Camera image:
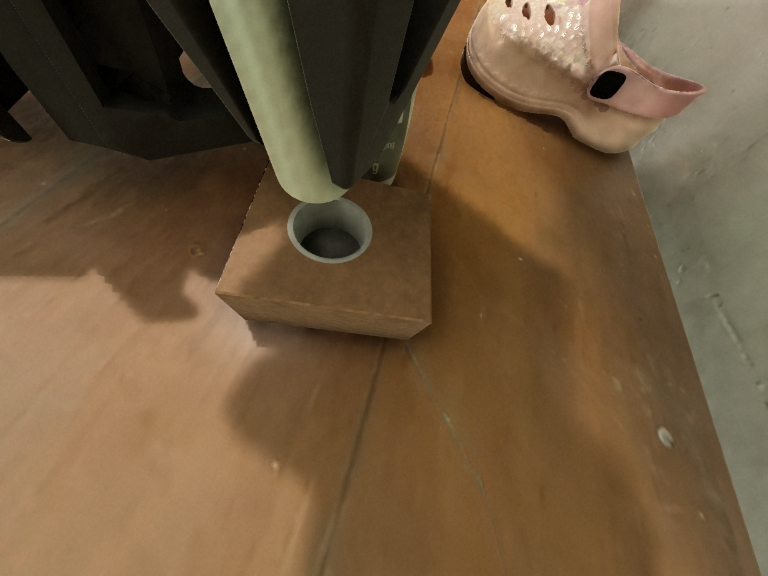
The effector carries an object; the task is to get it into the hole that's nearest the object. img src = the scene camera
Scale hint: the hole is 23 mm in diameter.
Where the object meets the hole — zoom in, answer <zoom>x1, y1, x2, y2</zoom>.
<zoom>50, 0, 500, 450</zoom>
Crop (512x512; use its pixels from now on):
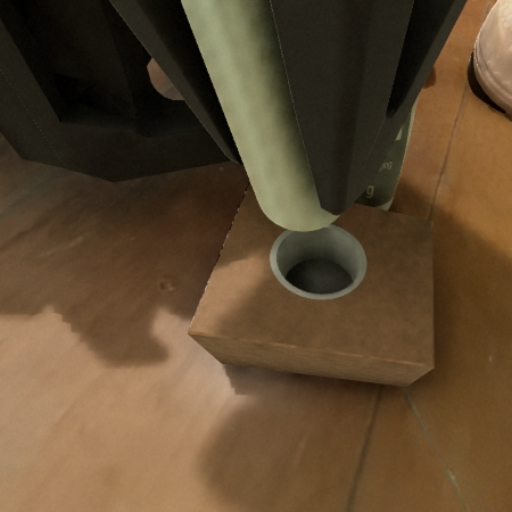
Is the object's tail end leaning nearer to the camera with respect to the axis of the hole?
Yes
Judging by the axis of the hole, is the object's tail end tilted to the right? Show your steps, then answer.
Leading end at (303, 192)
20 mm back along its center line: (272, 78)
If it were straight, that would be at (296, 59)
The difference has a component of 24.1 px to the left
At about 8.66 px/mm, that's 24.1 / 8.66 = 2.8 mm
Its tail end leans asin(2.8 / 20) = 8° that way, so its leading end points to the right
Answer: No
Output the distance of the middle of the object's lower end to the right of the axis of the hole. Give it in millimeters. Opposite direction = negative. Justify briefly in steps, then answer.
Leading end at (303, 192), hole at (320, 258)
Gap along the axis ≈ 23.6 mm
Pushed straight in, it lands at (307, 265)
Its miss has a component of 13.0 px to the left
Scale that way ≈ 3.74 px/mm
Offset = 13.0 / 3.74 = 3.5 mm
Answer: -3.5
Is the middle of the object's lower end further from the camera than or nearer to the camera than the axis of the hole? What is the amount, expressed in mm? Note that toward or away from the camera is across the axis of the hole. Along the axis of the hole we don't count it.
Nearer, 2.6 mm
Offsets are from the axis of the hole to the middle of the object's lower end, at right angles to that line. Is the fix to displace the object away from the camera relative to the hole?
Yes
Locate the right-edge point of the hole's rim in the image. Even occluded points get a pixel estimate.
(361, 260)
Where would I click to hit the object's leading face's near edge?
(305, 232)
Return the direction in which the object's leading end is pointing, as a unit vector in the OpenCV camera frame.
[-0.09, 0.20, 0.98]
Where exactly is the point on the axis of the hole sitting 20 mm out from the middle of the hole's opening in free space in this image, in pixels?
(321, 199)
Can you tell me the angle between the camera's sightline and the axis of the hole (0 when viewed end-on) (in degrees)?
38 degrees
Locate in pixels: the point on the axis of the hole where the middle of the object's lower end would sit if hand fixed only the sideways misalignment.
(321, 184)
